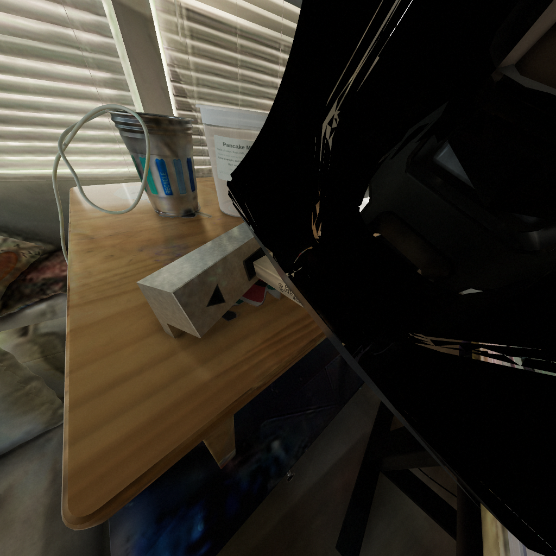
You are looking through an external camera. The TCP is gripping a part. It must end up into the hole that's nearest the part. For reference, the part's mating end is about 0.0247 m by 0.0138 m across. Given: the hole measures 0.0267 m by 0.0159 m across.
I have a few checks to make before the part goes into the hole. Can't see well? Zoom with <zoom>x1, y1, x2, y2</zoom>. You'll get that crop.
<zoom>210, 220, 310, 320</zoom>
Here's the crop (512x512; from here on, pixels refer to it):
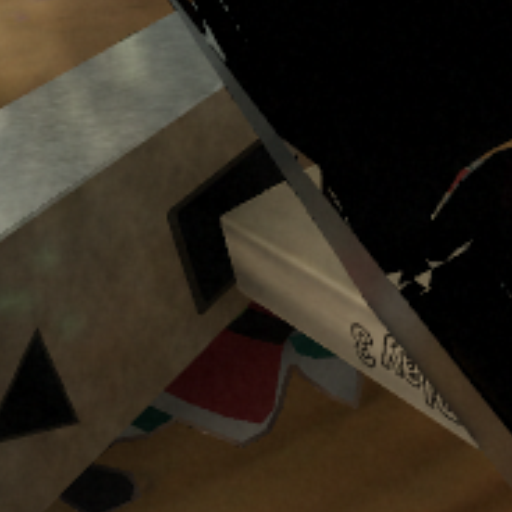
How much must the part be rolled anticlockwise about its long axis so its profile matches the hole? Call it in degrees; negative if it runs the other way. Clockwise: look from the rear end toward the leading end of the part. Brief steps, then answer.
Across its leading end, its midline runs from (227, 254) to (351, 183)
Matched to the hole, that would run from (226, 252) to (352, 185)
So it's rolled about 2° anticlockwise
Answer: -2
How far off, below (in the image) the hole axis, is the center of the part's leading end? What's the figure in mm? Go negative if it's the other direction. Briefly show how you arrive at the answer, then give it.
Leading end at (292, 217), hole at (240, 216)
Gap along the axis ≈ 9.3 mm
Pushed straight in, it lands at (243, 212)
Its miss has a component of 4.0 px toward the top of the picture
Scale that way ≈ 6.34 px/mm
Offset = 4.0 / 6.34 = 0.6 mm
Answer: -0.6
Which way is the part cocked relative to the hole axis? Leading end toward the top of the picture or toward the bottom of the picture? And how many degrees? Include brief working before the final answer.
Leading end at (292, 217)
10 mm back along its center line: (333, 240)
If it were straight, that would be at (348, 223)
The difference has a component of 18.0 px toward the bottom of the picture
At about 6.81 px/mm, that's 18.0 / 6.81 = 2.6 mm
Its rear end leans asin(2.6 / 10) = 15° that way, so its leading end points toward the top of the picture
Answer: up, 15°
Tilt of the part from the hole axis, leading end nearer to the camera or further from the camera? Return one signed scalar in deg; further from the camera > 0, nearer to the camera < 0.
15
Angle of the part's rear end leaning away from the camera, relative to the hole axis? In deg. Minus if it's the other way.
-15
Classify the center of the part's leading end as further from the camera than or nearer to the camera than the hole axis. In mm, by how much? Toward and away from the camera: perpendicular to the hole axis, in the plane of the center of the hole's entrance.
further, 0.6 mm
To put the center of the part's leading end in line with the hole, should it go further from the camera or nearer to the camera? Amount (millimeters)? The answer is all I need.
nearer, 0.6 mm
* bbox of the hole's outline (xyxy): [175, 133, 294, 304]
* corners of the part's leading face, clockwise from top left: (216, 215), (345, 145), (357, 219), (237, 291)
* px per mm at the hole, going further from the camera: 3.8
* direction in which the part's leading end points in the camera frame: [-0.65, -0.39, 0.65]
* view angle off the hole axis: 54°
